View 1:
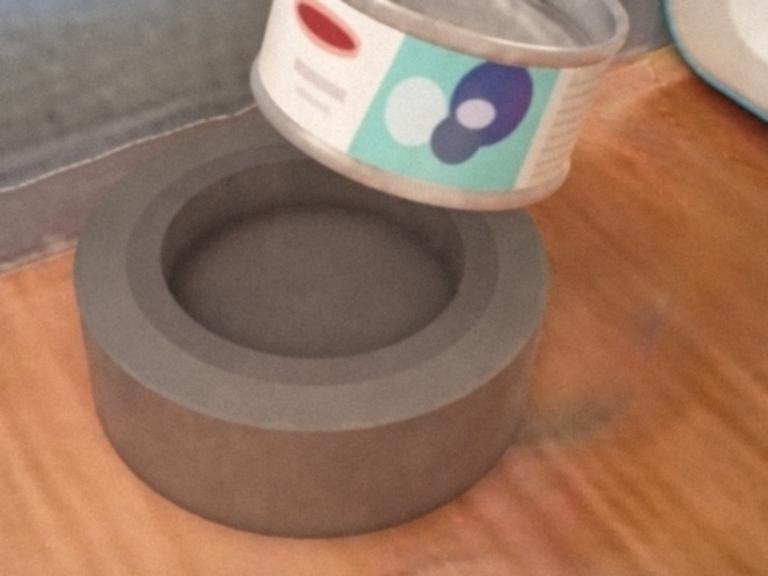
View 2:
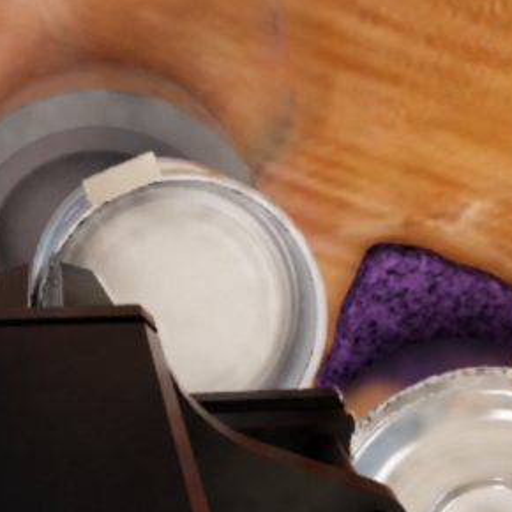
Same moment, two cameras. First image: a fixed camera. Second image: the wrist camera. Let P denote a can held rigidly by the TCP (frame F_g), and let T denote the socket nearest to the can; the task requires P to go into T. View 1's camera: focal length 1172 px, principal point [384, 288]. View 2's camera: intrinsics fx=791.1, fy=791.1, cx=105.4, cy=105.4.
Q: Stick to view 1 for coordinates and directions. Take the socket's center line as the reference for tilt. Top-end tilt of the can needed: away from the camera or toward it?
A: The top end needs tilting 7.6° toward the camera.
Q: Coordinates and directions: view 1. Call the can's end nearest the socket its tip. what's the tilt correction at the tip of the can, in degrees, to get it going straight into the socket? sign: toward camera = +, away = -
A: -7.6°
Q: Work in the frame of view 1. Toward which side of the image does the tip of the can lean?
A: Left
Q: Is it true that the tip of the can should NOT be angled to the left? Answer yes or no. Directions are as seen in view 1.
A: yes
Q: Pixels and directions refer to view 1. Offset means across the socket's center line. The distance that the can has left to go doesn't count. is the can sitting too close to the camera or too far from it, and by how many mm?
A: too close to the camera, 2.4 mm
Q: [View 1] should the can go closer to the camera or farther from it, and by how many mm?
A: farther from the camera, 2.4 mm
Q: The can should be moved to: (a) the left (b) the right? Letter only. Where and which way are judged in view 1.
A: a
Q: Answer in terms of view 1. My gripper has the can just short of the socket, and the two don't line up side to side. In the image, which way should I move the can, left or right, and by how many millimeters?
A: Left, 19.1 mm
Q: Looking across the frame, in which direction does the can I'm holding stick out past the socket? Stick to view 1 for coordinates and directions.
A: To the right.
